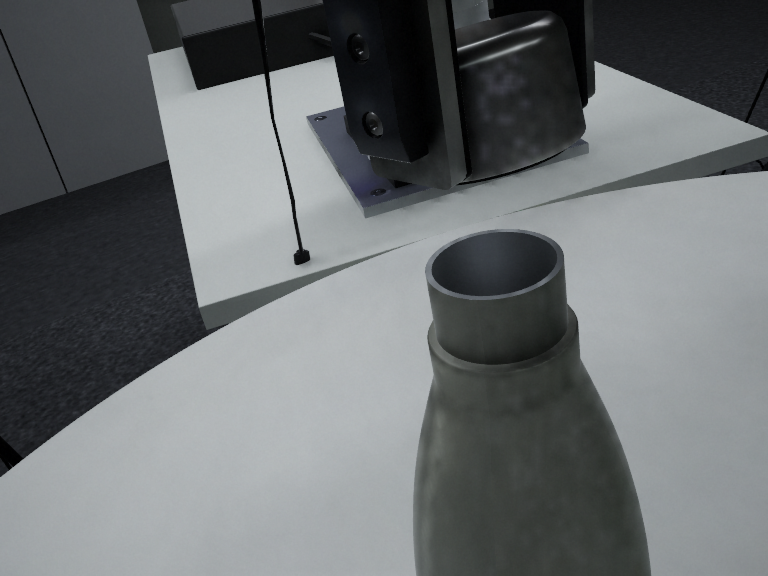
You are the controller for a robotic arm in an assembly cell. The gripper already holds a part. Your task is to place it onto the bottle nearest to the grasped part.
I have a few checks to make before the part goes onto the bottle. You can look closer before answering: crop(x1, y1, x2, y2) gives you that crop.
crop(270, 0, 700, 430)
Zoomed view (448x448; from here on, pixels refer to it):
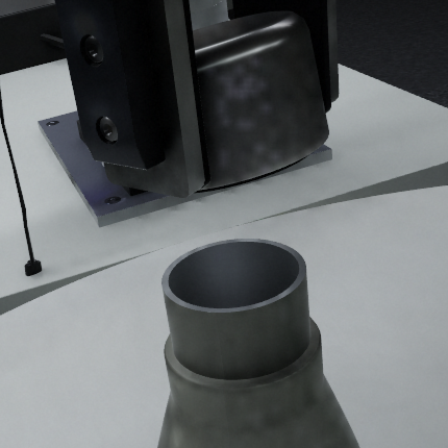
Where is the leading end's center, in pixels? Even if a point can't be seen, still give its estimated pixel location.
(234, 162)
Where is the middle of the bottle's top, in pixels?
(232, 272)
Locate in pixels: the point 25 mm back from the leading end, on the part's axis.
(204, 42)
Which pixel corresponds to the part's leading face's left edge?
(144, 186)
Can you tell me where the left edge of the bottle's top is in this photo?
(160, 281)
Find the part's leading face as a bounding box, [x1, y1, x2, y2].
[144, 130, 330, 198]
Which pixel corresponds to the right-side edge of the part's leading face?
(329, 137)
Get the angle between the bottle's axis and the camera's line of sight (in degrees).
60.3 degrees
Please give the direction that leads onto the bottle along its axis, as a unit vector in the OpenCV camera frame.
[0.17, 0.85, 0.50]
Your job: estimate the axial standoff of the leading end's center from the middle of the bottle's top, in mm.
25.5 mm
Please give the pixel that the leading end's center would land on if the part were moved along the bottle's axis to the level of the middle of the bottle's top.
(246, 269)
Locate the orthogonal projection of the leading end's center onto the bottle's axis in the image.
(219, 166)
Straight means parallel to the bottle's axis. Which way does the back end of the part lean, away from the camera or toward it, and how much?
Away from the camera, 8.0 degrees.
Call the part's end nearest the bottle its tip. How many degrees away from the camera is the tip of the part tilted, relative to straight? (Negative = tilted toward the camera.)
-8.0°
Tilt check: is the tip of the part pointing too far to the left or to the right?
right
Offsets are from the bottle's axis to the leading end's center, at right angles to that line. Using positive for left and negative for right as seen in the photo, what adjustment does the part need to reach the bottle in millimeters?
+3.2 mm
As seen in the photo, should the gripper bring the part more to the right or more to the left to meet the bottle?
It should bring it more to the left.
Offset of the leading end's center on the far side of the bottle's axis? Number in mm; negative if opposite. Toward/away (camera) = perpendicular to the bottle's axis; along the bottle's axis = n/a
0.8
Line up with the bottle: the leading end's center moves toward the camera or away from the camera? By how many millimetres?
Toward, 0.8 mm
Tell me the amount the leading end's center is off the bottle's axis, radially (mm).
3.3 mm
